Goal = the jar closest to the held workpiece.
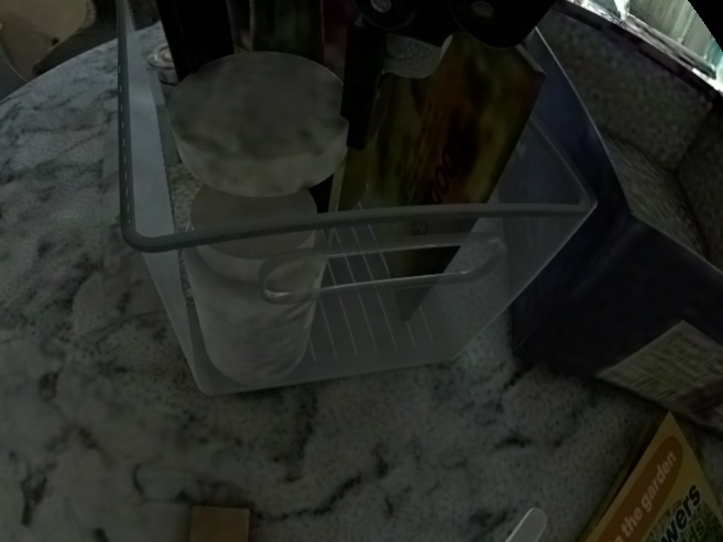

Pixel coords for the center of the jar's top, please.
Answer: [253, 208]

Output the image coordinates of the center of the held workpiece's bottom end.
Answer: [262, 134]

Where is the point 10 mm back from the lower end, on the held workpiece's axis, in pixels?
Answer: [259, 107]

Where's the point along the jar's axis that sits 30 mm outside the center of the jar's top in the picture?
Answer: [249, 136]

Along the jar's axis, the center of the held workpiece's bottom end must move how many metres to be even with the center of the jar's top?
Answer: 0.0289 m

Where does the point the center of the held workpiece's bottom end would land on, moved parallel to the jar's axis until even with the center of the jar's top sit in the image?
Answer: [263, 203]

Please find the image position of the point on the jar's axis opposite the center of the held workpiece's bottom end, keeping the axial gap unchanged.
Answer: [250, 139]

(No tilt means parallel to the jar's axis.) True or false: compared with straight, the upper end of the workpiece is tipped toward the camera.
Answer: True

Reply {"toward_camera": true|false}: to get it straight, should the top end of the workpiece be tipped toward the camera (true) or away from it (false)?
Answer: {"toward_camera": false}

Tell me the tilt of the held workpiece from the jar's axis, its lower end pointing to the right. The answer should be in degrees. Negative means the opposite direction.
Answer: 3

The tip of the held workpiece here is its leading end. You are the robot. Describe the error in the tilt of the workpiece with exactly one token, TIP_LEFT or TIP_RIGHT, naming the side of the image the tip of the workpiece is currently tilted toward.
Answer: TIP_RIGHT

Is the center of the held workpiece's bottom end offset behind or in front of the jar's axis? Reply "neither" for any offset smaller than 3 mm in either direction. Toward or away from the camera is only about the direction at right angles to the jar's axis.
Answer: neither

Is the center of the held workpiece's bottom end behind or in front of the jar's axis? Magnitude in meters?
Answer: Behind, 0.0023 m
